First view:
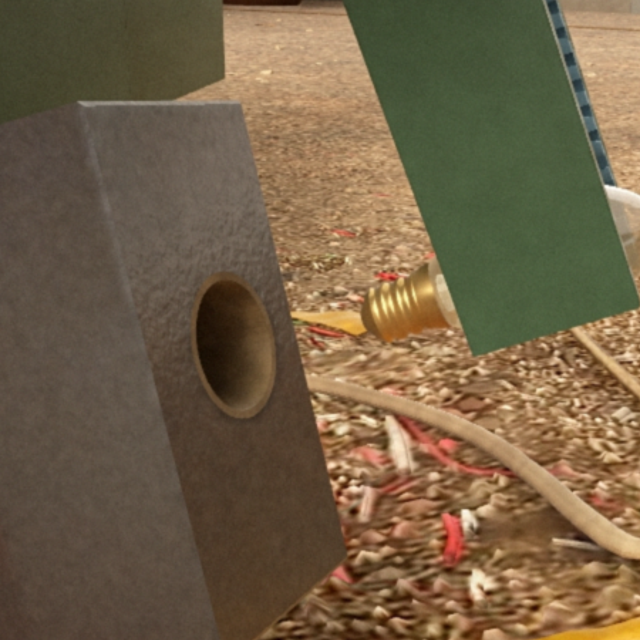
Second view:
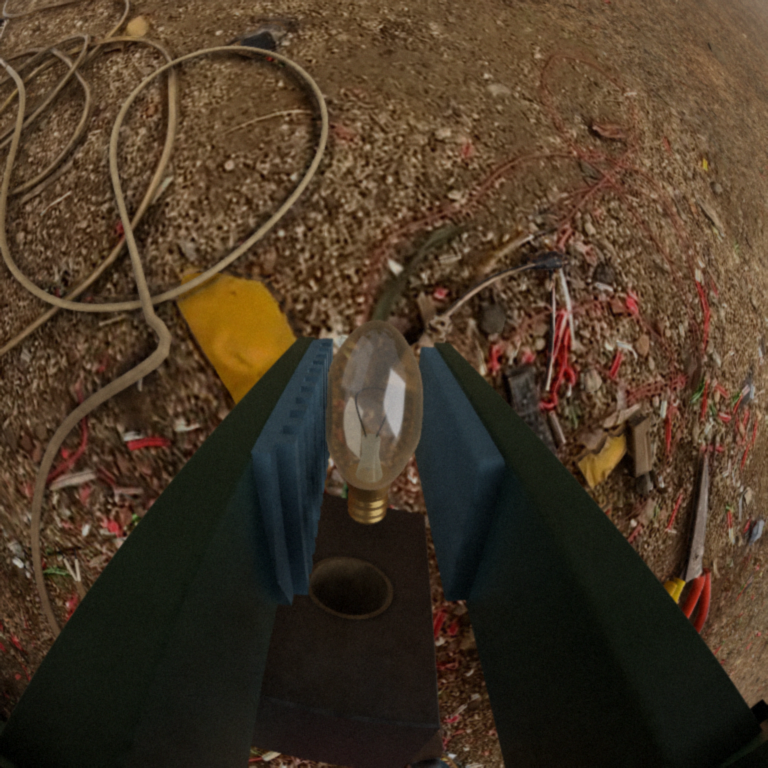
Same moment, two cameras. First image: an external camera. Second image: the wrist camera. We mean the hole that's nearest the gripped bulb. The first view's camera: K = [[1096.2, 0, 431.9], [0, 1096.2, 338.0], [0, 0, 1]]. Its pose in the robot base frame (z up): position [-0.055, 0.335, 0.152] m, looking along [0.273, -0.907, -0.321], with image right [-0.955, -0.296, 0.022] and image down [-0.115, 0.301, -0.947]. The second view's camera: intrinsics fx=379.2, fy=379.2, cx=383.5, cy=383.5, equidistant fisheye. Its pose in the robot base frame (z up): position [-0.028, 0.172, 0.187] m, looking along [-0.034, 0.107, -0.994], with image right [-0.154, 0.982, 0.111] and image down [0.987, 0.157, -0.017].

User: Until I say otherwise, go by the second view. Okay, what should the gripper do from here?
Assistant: Swing the gripped bulb's tail end 8° to the right and 8° further from the camera, pivoting on its leading end. Then slide it straight in.
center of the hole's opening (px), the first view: (235, 344)
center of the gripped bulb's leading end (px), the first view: (364, 320)
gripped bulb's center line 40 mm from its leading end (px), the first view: (609, 236)
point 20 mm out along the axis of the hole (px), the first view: (342, 326)
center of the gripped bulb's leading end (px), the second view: (366, 519)
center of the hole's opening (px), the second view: (349, 585)
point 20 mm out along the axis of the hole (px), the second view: (363, 531)
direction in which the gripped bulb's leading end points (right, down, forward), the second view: [-0.07, 0.92, 0.37]
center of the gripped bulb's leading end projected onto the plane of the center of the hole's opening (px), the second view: (349, 586)
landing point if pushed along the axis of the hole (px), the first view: (235, 343)
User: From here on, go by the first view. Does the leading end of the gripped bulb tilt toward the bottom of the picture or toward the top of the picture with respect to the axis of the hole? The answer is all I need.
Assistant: down
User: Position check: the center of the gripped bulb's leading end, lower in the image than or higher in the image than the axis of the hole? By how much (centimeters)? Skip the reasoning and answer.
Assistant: higher, 0.03 cm
